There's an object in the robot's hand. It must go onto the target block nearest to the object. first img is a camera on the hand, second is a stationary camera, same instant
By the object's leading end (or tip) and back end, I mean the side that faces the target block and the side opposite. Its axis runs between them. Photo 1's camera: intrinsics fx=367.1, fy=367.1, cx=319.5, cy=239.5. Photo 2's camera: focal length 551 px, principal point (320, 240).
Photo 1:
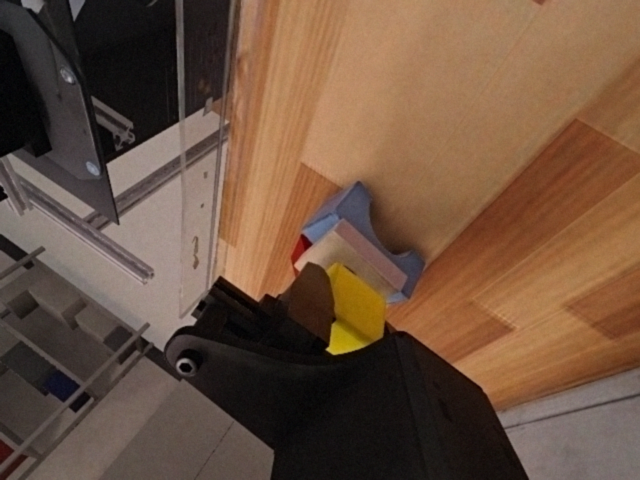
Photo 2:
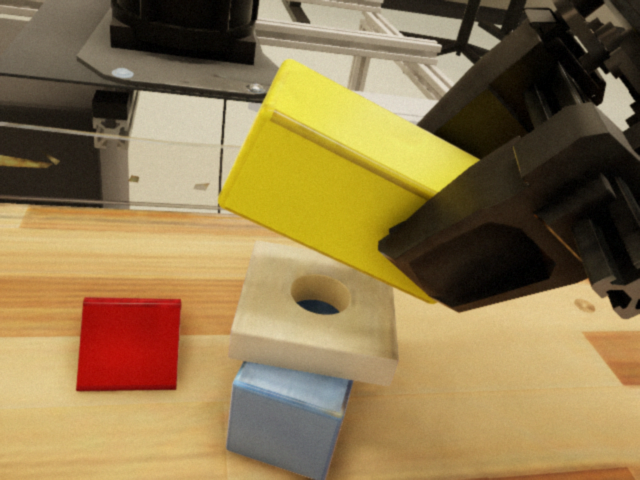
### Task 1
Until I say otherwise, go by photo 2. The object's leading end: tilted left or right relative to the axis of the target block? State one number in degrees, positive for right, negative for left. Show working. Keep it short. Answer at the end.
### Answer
Leading end at (335, 224)
20 mm back along its center line: (373, 169)
If it were straight, that would be at (350, 155)
The difference has a component of 25.8 px right
At about 4.17 px/mm, that's 25.8 / 4.17 = 6.2 mm
Its back end leans asin(6.2 / 20) = 18° that way, so its leading end points left
So: -18
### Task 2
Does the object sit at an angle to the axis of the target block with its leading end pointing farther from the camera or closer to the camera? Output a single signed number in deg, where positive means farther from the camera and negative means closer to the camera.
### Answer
6
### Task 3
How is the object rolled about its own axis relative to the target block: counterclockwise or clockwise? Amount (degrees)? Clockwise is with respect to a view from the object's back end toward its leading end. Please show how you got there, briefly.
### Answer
Across its leading end, its midline runs from (229, 174) to (432, 271)
Matched to the target block, that would run from (228, 175) to (432, 269)
So it's rolled about 1° clockwise
So: clockwise, 1 degree
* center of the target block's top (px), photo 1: (342, 277)
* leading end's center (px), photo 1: (320, 313)
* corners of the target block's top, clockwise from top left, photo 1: (292, 265), (333, 229), (401, 292), (349, 316)
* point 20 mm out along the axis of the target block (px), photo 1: (323, 307)
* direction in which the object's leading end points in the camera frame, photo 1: [0.22, -0.54, 0.81]
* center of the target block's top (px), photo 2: (320, 293)
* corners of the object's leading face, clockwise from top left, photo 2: (242, 145), (430, 238), (434, 309), (213, 208)
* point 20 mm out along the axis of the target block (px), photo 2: (332, 235)
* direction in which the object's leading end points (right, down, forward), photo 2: [-0.45, 0.65, 0.62]
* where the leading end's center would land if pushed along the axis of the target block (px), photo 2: (319, 293)
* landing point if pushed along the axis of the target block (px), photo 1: (342, 278)
